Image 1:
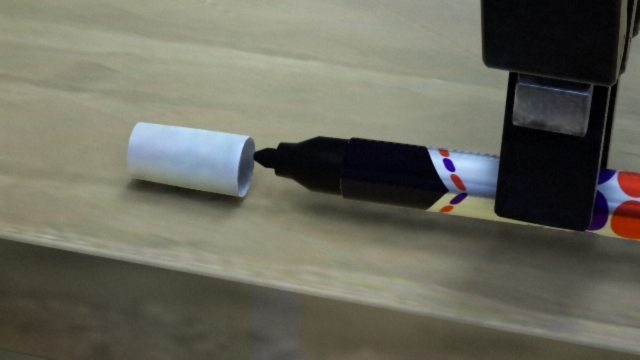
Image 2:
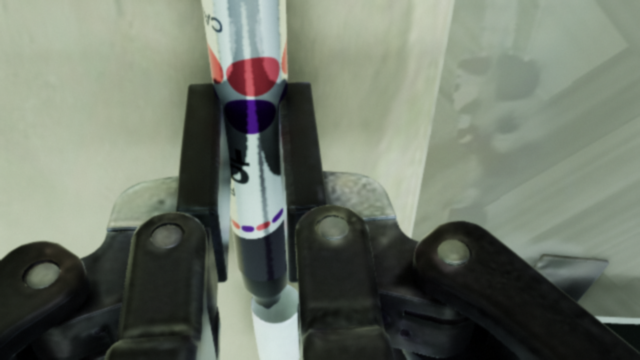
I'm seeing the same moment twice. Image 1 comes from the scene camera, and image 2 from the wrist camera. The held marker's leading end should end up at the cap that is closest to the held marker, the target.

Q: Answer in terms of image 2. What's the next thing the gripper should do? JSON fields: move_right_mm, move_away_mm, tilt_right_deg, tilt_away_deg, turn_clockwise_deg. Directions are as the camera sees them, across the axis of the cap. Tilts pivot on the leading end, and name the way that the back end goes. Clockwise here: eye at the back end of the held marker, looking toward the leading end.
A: {"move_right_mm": 2.3, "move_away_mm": 2.0, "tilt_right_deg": -1, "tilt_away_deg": 1, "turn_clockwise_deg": 0}
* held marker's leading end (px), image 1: [253, 155]
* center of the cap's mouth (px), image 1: [246, 166]
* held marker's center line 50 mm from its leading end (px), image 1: [461, 183]
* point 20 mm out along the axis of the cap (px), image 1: [328, 179]
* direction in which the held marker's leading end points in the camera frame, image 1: [-0.96, -0.13, 0.23]
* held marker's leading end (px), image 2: [268, 307]
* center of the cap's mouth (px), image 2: [275, 302]
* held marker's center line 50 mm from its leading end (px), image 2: [259, 190]
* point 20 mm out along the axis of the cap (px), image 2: [272, 259]
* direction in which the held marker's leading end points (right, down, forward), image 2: [-0.01, 0.68, 0.73]
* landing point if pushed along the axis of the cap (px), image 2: [268, 308]
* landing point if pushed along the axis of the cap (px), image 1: [249, 155]
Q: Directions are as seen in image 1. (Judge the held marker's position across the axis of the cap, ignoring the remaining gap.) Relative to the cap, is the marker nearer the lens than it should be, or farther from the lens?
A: Farther
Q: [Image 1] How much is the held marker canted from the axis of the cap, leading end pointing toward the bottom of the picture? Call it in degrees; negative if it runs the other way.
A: 1
